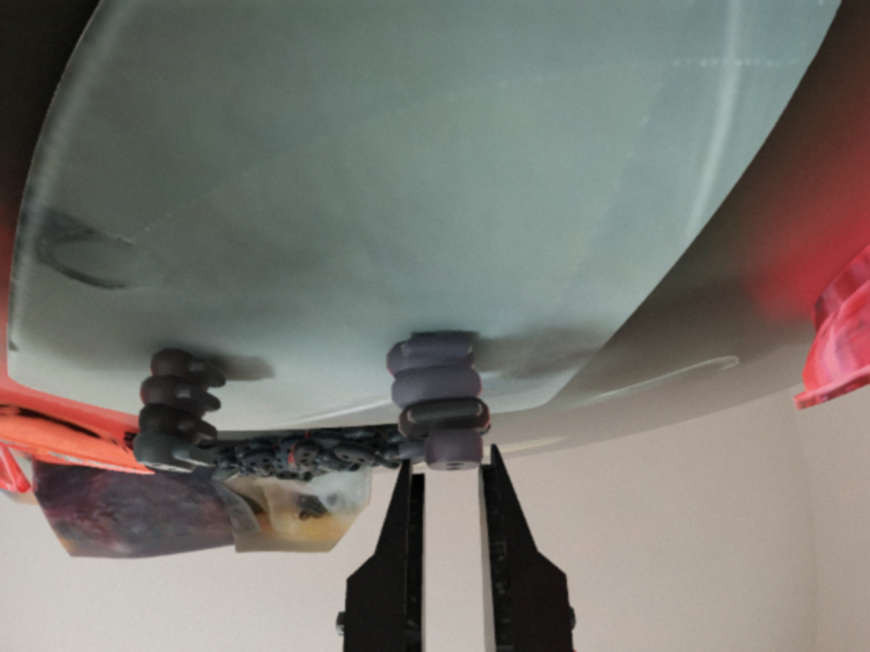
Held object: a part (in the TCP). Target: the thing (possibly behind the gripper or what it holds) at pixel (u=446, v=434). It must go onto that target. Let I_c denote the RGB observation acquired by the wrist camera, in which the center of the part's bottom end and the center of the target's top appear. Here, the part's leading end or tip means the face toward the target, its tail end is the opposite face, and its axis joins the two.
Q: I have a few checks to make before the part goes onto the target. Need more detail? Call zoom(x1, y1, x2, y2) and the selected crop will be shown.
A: zoom(370, 360, 540, 530)
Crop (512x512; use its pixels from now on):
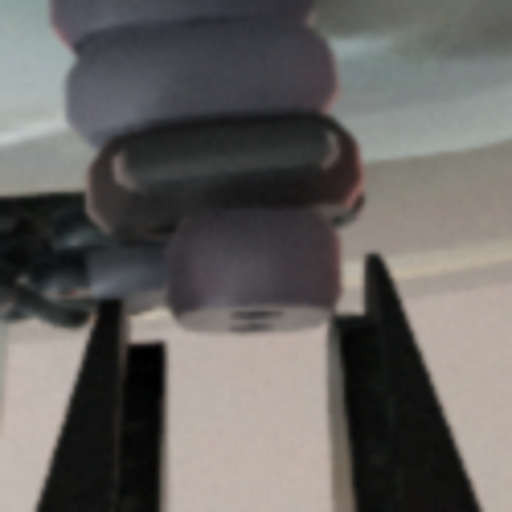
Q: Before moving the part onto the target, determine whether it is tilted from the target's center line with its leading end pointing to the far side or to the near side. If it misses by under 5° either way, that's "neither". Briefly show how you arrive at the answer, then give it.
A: If it were straight, the part would be seen about 81° from end-on
It's seen about 79° from end-on
Its tail end leans 81 - 79 = 2° to the near side, so its leading end points to the far side
Final answer: neither
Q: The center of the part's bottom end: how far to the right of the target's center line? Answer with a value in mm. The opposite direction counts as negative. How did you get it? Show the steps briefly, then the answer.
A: Leading end at [251, 232], target at [230, 223]
Gap along the axis ≈ 0.9 mm
Pushed straight on, it lands at [250, 221]
Its miss has a component of 20.6 px right
Scale that way ≈ 12.61 px/mm
Offset = 20.6 / 12.61 = 1.6 mm
Final answer: 1.6
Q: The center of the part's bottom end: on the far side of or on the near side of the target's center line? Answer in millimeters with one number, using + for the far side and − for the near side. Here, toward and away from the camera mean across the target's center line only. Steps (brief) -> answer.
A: Leading end at [251, 232], target at [230, 223]
Gap along the axis ≈ 0.9 mm
Pushed straight on, it lands at [250, 221]
Its miss has a component of 0.0 px to the near side
Scale that way ≈ 1.99 px/mm
Offset = 0.0 / 1.99 = 0.0 mm
Final answer: 0.0
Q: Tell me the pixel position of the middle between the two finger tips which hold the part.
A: [246, 251]
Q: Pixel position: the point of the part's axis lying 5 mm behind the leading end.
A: [253, 294]
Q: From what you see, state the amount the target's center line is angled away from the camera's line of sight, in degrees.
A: 81
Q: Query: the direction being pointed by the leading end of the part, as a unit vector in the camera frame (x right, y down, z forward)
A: [-0.01, -0.89, 0.46]
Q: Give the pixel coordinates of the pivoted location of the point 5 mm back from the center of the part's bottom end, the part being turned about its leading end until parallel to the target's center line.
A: [258, 294]
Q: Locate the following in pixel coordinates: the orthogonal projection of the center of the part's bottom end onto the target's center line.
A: [231, 234]
